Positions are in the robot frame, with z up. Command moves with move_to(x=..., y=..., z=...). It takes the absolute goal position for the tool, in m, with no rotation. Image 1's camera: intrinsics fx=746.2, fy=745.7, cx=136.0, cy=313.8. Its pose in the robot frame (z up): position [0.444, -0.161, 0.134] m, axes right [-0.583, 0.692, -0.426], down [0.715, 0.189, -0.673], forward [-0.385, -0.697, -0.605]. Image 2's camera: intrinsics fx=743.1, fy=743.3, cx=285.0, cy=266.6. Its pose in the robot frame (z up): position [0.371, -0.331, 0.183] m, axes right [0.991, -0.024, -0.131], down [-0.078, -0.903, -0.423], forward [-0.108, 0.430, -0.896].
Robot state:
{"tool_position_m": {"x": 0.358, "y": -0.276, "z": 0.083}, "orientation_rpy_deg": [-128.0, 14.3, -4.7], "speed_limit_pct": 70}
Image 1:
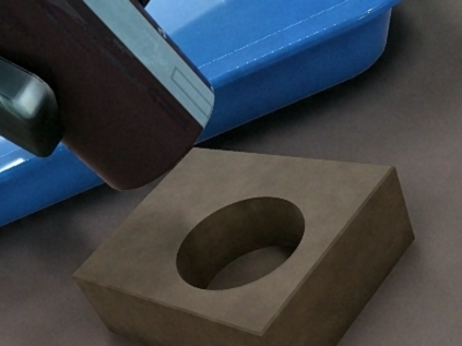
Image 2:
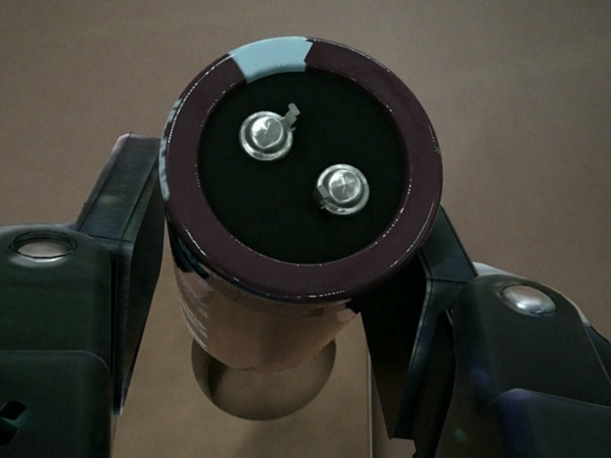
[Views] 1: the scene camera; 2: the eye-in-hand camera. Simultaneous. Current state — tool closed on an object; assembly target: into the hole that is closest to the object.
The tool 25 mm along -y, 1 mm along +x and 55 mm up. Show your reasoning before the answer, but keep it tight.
Now at {"x": 0.358, "y": -0.276, "z": 0.083}
Move by {"x": 0.001, "y": -0.025, "z": 0.055}
x: 0.358 + 0.001 = 0.359
y: -0.276 - 0.025 = -0.301
z: 0.083 + 0.055 = 0.138
Final answer: move_to(x=0.359, y=-0.301, z=0.138)
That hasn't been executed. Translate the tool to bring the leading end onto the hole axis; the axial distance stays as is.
move_to(x=0.352, y=-0.274, z=0.083)
